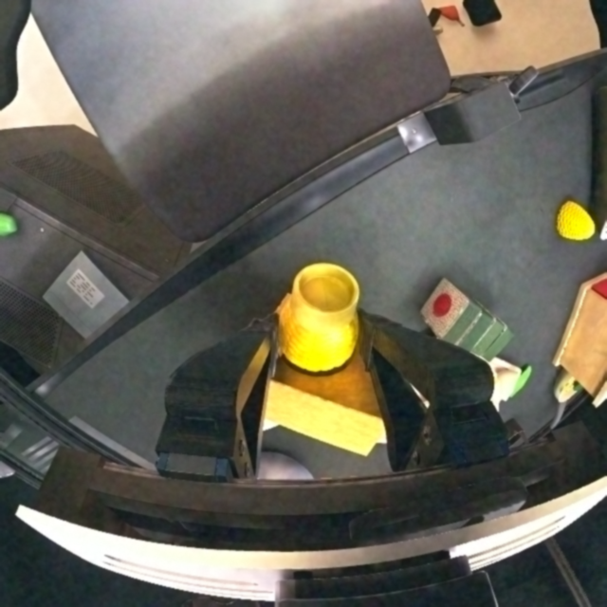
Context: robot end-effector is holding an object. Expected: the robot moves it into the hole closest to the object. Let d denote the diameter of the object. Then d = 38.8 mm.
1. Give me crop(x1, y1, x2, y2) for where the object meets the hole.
crop(220, 240, 390, 410)
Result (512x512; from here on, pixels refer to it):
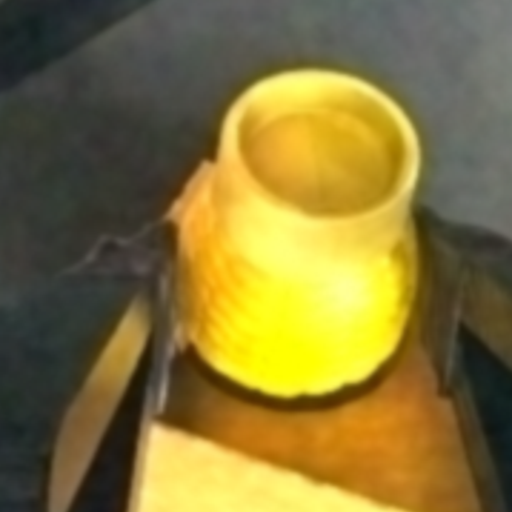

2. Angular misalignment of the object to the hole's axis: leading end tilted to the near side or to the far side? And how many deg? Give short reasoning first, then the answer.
Leading end at [290, 292]
30 mm back along its center line: [312, 182]
If it were straight, that would be at [310, 151]
The difference has a component of 26.8 px to the near side
At about 4.7 px/mm, that's 26.8 / 4.7 = 5.7 mm
Its back end leans asin(5.7 / 30) = 11° that way, so its leading end points to the far side
Answer: Far side, 11°

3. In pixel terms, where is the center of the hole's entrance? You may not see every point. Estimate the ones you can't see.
[290, 312]

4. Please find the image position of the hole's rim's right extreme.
[408, 329]

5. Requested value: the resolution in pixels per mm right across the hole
6.0

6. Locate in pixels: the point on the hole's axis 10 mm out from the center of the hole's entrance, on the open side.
[296, 272]

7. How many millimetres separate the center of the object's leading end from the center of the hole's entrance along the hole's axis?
5.1 mm

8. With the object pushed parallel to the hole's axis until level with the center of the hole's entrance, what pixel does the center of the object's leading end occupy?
[287, 312]
